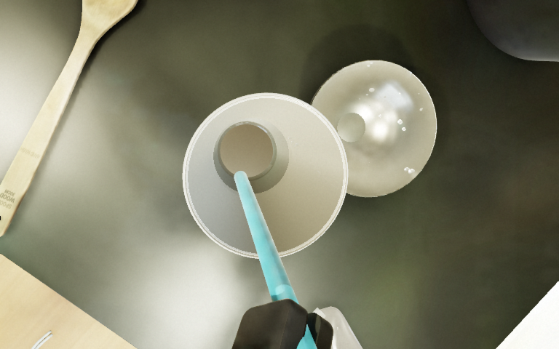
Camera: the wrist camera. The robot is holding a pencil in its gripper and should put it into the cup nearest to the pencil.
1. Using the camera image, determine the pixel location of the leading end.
(240, 176)

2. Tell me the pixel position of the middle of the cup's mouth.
(268, 178)

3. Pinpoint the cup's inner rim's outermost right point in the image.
(345, 176)

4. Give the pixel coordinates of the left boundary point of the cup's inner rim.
(185, 180)

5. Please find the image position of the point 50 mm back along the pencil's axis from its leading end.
(252, 211)

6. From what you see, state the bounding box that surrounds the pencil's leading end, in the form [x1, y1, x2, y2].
[233, 170, 246, 182]

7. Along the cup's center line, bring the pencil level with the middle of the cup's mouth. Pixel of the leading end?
(239, 175)

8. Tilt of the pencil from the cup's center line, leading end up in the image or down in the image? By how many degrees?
up, 9.9°

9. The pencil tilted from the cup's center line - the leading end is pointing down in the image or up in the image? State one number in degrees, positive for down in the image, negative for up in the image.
-9.9

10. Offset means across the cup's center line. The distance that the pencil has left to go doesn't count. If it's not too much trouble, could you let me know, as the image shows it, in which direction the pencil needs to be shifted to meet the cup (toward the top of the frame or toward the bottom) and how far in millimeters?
Toward the bottom of the frame, 2.3 mm

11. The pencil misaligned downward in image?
No

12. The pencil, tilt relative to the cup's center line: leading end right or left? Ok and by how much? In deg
left, 3.5°

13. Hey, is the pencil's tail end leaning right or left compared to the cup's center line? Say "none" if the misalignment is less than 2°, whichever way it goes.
right

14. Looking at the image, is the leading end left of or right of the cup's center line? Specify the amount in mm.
left, 16.3 mm

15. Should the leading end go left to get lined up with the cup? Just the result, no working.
no
